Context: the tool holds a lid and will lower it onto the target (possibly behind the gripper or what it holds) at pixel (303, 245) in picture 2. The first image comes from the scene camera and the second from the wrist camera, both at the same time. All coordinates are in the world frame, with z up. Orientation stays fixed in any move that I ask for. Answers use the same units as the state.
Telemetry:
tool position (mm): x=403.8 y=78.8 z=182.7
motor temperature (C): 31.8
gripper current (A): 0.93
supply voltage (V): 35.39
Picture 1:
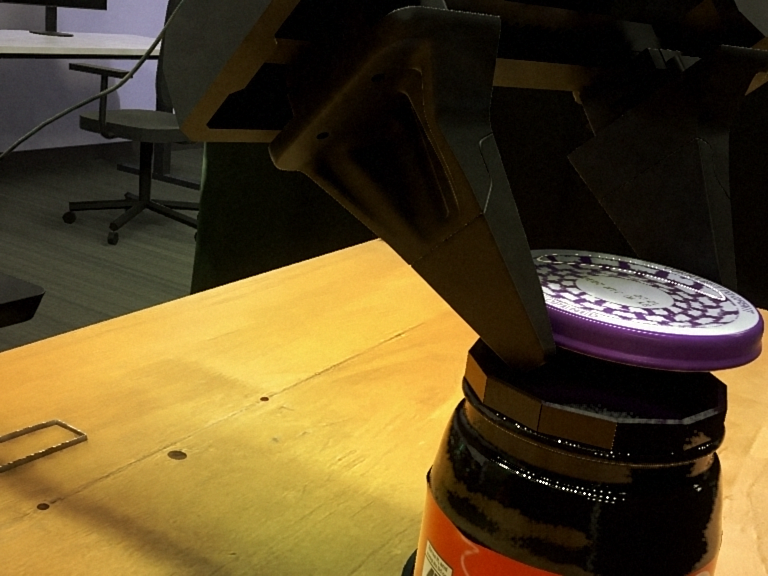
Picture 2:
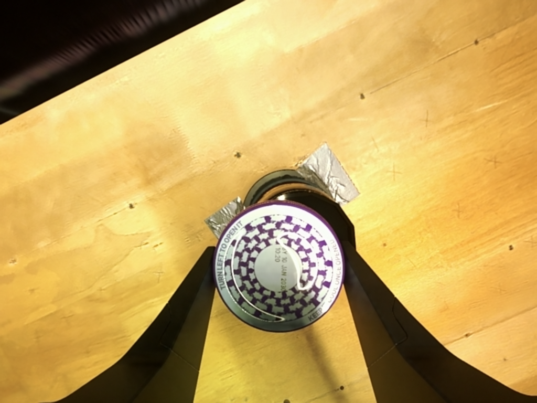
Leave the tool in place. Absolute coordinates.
x=403.8 y=78.8 z=182.7
